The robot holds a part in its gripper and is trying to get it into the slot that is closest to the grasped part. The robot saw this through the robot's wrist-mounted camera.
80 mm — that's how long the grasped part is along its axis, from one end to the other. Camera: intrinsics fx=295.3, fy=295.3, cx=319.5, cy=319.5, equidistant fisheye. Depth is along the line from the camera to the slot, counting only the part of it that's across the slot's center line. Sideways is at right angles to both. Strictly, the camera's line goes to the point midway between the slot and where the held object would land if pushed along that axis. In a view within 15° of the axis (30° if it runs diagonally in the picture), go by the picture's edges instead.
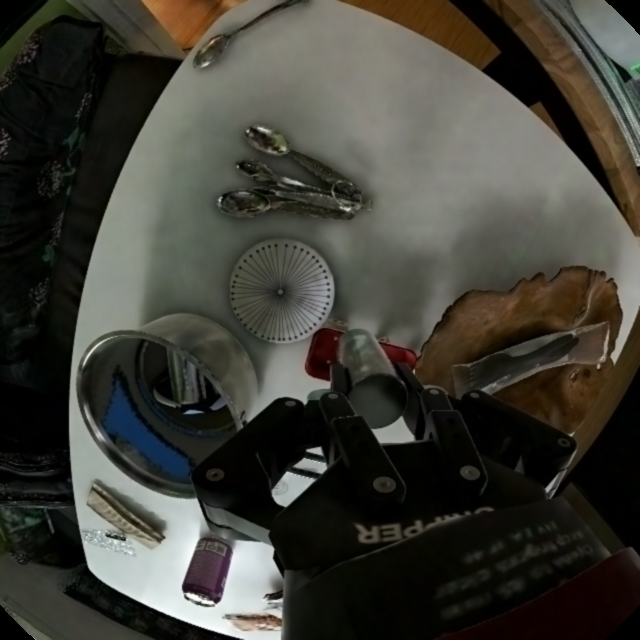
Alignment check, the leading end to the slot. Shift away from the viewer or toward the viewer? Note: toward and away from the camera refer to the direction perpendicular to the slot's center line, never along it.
Away
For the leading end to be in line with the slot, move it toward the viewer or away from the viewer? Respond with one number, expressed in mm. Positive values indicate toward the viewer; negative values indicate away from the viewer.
-29.6
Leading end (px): [357, 349]
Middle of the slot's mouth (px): [362, 364]
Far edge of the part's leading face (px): [363, 367]
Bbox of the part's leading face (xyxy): [335, 328, 378, 369]
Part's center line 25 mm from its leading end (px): [361, 361]
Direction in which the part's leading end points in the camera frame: [-0.01, -0.24, 0.97]
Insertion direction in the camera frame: [0.00, -0.24, 0.97]
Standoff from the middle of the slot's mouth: 36.9 mm
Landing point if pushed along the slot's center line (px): [351, 334]
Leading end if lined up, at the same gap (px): [368, 382]
